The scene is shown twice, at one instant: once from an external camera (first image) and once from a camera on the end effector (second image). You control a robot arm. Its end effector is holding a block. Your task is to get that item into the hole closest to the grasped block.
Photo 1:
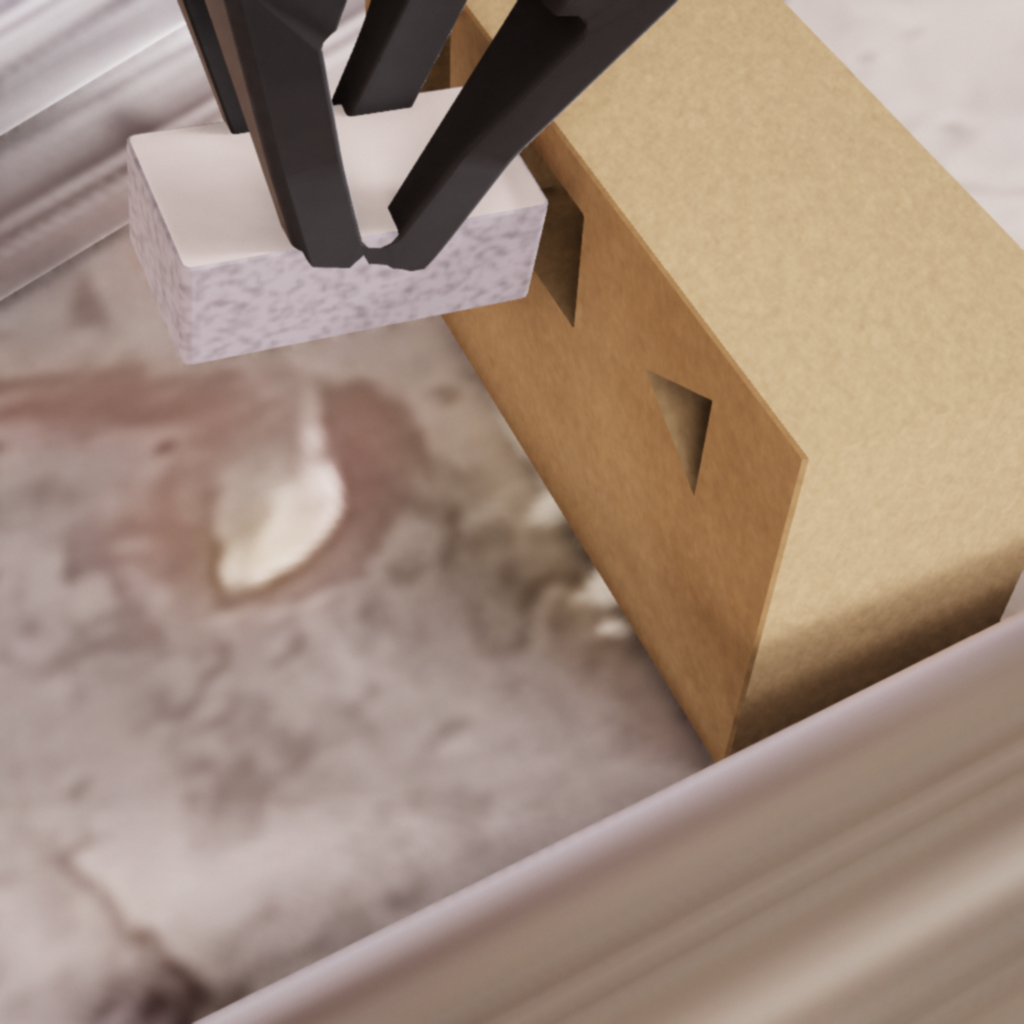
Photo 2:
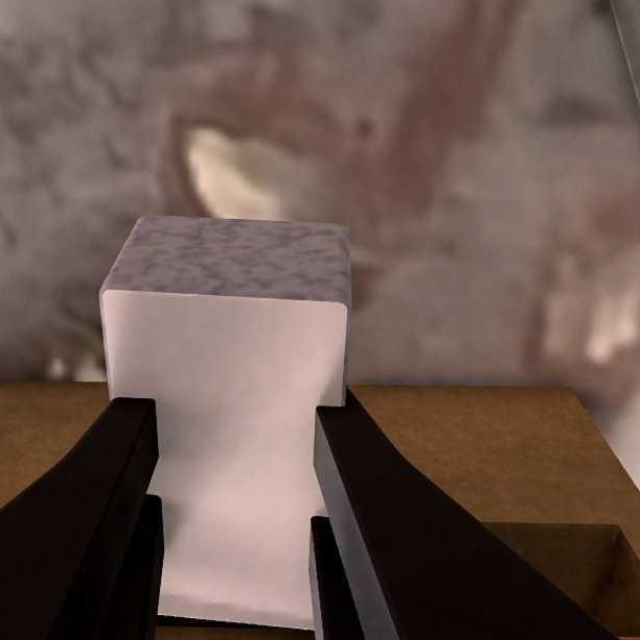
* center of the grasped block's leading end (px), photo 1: (503, 190)
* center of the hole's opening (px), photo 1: (533, 209)
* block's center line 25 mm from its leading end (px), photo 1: (359, 215)
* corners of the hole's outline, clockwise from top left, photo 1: (493, 90), (584, 215), (573, 328), (489, 204)
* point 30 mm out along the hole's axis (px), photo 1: (364, 255)
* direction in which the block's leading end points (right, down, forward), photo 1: [0.90, -0.23, 0.36]
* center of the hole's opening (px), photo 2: (235, 568)
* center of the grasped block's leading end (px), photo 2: (236, 567)
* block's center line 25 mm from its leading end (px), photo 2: (235, 448)
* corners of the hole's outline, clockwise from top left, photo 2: (146, 516), (330, 519), (342, 630), (122, 625)
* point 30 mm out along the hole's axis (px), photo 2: (232, 419)
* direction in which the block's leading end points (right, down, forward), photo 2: [0.00, 0.90, 0.44]
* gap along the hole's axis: 5.5 mm
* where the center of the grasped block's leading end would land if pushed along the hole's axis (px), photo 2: (237, 593)
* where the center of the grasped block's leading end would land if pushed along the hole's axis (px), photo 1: (533, 182)

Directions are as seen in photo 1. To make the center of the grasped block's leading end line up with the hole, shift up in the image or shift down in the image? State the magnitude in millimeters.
4.3 mm down

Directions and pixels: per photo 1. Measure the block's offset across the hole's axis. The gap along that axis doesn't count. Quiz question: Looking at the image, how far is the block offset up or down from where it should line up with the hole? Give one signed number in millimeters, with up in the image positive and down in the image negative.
+4.3 mm

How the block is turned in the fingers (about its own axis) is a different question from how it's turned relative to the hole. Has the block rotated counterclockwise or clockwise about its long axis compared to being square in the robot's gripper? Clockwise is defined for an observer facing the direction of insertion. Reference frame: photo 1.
clockwise

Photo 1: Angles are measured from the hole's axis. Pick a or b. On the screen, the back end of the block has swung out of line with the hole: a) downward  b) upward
b

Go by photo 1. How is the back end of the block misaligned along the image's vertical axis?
Tilted up

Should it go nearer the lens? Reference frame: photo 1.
No

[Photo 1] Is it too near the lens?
Yes

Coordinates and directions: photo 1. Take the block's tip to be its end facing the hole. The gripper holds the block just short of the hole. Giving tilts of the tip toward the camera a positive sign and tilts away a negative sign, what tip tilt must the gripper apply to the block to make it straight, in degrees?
+3°

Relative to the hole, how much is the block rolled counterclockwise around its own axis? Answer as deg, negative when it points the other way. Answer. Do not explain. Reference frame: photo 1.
-4

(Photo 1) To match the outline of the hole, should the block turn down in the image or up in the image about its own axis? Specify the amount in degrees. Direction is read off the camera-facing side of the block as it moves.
4° up
